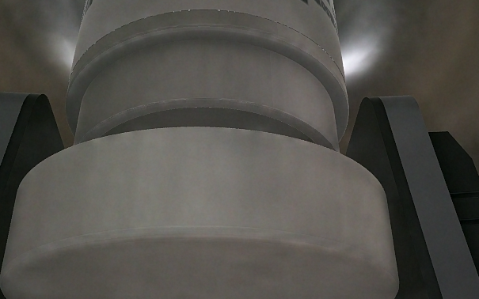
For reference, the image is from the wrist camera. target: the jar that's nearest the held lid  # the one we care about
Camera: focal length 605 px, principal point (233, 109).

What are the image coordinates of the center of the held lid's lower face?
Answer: (203, 216)
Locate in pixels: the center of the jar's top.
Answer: (206, 182)
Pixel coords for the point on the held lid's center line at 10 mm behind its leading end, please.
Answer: (202, 286)
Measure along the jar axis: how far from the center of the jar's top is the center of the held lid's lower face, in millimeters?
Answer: 9 mm
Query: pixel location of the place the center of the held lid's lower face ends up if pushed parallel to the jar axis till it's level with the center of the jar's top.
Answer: (205, 162)
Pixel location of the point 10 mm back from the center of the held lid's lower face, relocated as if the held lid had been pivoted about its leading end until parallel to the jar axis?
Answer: (202, 284)
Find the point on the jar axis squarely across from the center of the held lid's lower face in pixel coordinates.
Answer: (205, 235)
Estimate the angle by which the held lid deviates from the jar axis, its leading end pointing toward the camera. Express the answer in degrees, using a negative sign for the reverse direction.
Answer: 6
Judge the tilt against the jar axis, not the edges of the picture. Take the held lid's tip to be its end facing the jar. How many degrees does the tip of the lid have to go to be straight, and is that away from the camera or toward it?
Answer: 6°, away from the camera
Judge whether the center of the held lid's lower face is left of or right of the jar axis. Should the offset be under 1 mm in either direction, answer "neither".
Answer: neither
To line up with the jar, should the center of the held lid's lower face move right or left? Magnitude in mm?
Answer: 0 mm
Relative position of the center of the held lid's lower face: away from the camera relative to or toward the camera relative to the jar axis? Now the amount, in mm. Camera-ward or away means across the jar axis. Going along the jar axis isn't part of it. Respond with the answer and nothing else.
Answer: toward, 6 mm
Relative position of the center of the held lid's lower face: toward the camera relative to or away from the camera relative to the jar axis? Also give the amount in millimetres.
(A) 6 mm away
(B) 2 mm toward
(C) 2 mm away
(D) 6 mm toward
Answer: D
